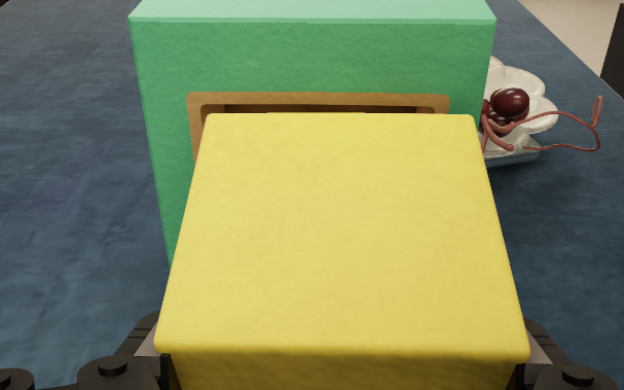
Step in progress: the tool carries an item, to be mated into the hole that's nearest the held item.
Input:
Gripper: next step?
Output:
Tilt the item's rear end 10.3° toward the camera, pivoting on its leading end. Move the item 6.2 mm left and 10.4 mm away from the camera. Then slide it straight in.

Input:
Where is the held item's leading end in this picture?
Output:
(335, 205)

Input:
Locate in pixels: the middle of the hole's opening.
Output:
(316, 203)

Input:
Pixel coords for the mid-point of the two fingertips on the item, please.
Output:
(336, 332)

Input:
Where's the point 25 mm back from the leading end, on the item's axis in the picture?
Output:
(335, 271)

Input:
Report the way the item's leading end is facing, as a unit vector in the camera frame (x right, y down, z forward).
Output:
[0.05, -0.69, 0.72]

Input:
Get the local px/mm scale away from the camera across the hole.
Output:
2.5

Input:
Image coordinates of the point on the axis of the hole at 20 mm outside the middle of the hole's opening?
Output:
(313, 240)

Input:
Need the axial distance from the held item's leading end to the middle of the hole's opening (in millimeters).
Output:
15.6

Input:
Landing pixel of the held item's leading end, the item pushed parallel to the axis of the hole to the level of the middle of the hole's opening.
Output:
(336, 177)
